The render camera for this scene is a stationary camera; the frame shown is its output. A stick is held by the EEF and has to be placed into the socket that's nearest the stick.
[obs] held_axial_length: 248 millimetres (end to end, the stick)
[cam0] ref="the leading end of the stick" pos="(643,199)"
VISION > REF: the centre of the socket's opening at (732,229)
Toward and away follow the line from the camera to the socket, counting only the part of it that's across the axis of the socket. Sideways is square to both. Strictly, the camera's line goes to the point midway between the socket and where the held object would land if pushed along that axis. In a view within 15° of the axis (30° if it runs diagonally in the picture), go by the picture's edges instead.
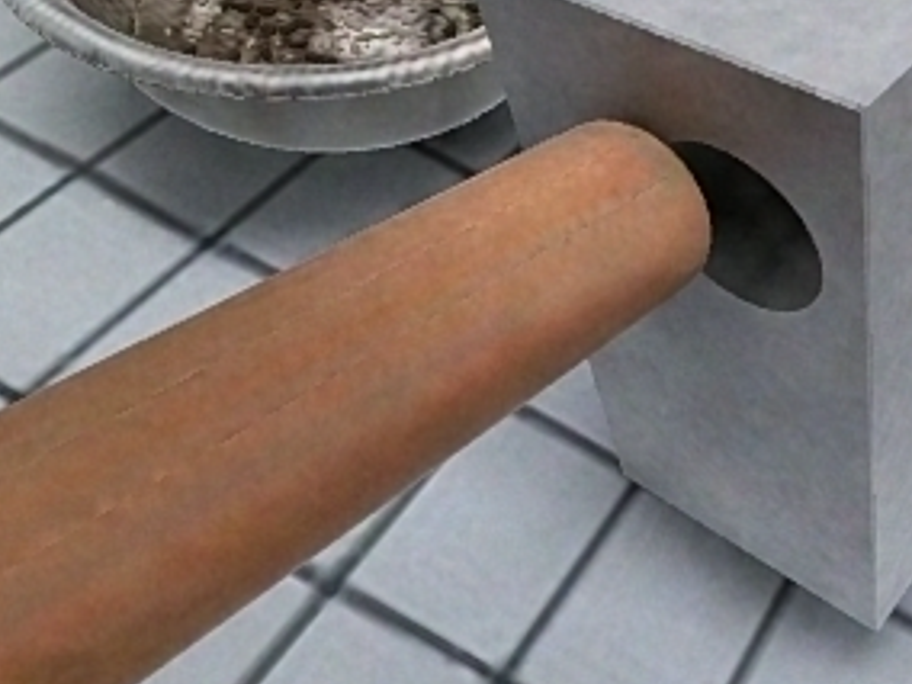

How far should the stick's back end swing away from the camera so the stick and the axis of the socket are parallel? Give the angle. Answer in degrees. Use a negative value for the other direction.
11
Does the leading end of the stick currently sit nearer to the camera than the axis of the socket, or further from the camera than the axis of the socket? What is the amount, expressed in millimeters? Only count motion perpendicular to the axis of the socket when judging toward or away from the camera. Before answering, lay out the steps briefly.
Leading end at (643,199), socket at (732,229)
Gap along the axis ≈ 3.1 mm
Pushed straight in, it lands at (657,187)
Its miss has a component of 26.8 px further from the camera
Scale that way ≈ 3.75 px/mm
Offset = 26.8 / 3.75 = 7.1 mm
=> 7.1 mm further
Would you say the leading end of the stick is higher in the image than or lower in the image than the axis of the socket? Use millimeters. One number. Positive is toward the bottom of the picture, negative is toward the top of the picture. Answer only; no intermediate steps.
-11.1
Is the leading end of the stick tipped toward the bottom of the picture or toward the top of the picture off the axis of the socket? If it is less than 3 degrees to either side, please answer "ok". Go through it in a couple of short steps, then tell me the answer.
Leading end at (643,199)
50 mm back along its center line: (328,389)
If it were straight, that would be at (342,449)
The difference has a component of 50.4 px toward the top of the picture
At about 9.42 px/mm, that's 50.4 / 9.42 = 5.4 mm
Its back end leans asin(5.4 / 50) = 6° that way, so its leading end points toward the bottom of the picture
=> down
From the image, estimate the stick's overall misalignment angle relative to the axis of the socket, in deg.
13
